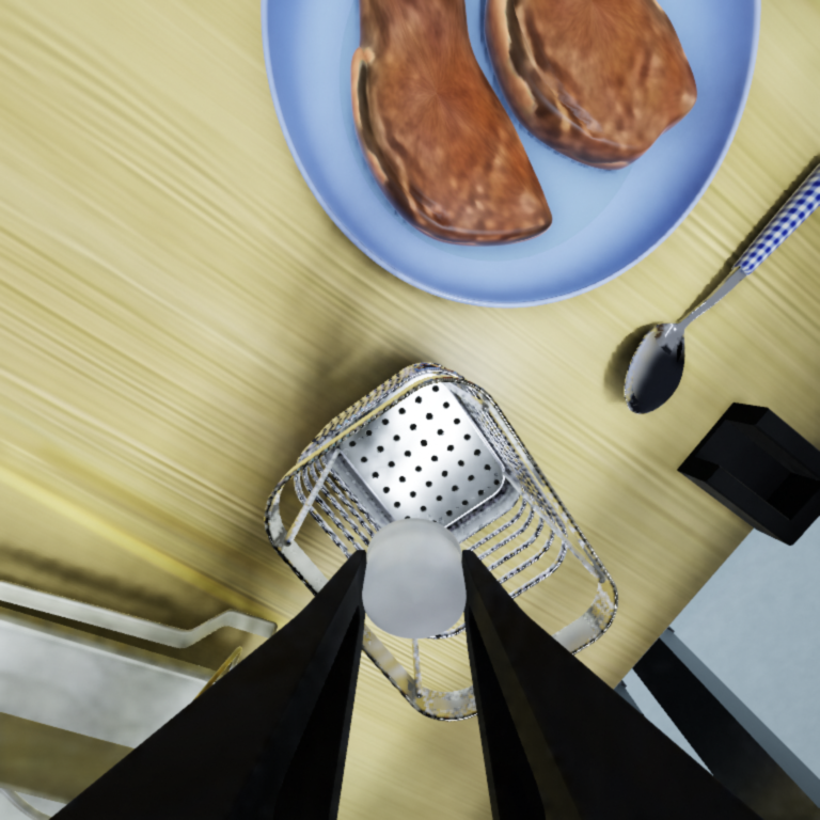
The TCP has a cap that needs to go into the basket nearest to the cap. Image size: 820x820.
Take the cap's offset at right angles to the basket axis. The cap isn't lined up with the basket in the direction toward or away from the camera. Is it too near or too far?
Too far
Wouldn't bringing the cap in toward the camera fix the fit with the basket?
Yes
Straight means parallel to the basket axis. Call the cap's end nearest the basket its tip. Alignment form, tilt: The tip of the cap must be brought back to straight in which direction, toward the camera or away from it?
The tip must be brought back 8.4° away from the camera.
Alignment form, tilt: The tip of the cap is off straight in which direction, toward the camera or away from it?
The tip is off straight by 8.4° toward the camera.
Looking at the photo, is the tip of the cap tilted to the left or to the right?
To the right.
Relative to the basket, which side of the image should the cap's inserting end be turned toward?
Left
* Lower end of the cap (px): (414, 556)
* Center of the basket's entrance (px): (436, 514)
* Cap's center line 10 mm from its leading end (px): (414, 581)
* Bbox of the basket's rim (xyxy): [280, 354, 578, 649]
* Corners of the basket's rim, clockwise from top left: (280, 472), (445, 354), (578, 553), (429, 649)
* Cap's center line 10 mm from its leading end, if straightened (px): (416, 576)
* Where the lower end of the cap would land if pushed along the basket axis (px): (411, 525)
